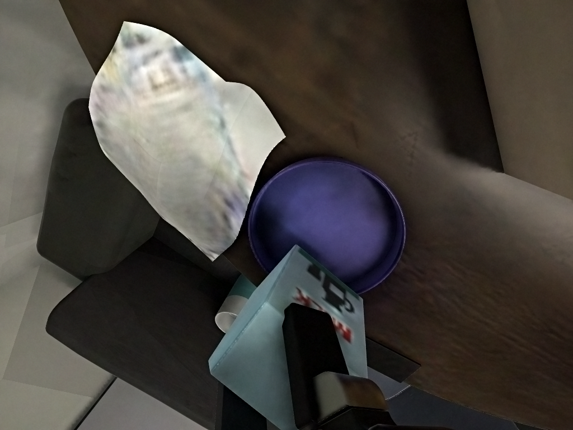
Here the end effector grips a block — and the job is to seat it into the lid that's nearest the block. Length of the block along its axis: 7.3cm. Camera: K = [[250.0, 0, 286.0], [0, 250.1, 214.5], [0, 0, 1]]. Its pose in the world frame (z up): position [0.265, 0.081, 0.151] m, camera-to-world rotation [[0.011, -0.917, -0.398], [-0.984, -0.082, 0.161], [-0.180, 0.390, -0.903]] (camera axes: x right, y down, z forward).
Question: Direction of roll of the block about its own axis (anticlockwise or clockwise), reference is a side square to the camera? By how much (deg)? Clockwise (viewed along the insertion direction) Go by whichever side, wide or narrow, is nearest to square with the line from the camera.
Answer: clockwise, 22.6°
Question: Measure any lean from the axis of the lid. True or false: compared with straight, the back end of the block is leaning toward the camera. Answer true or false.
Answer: true
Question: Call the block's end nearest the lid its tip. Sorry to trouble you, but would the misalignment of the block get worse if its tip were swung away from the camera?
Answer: Yes
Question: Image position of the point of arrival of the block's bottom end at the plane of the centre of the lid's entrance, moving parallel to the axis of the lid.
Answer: (307, 281)
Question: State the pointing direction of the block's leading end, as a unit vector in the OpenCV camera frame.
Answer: [0.27, -0.31, 0.91]
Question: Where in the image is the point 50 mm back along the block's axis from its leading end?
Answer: (281, 365)
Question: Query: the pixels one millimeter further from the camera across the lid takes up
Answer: 1.5
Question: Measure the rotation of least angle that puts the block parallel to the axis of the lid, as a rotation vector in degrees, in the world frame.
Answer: [5, -4, 0]
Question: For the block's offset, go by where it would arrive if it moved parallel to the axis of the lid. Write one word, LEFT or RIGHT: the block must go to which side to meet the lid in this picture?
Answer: RIGHT
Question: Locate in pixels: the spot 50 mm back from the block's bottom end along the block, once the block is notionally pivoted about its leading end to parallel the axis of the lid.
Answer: (291, 373)
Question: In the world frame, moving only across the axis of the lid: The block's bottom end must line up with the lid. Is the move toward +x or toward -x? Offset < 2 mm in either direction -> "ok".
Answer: +x
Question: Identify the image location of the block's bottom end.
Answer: (304, 295)
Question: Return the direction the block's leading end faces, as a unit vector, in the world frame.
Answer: [-0.07, -0.09, -0.99]
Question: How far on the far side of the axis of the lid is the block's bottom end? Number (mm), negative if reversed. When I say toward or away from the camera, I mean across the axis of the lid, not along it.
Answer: +34.2
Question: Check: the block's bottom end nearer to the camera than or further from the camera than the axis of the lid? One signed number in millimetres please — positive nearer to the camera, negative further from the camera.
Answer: -34.2
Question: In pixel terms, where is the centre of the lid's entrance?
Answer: (322, 238)
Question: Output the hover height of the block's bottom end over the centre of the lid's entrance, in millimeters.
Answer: 13.1 mm
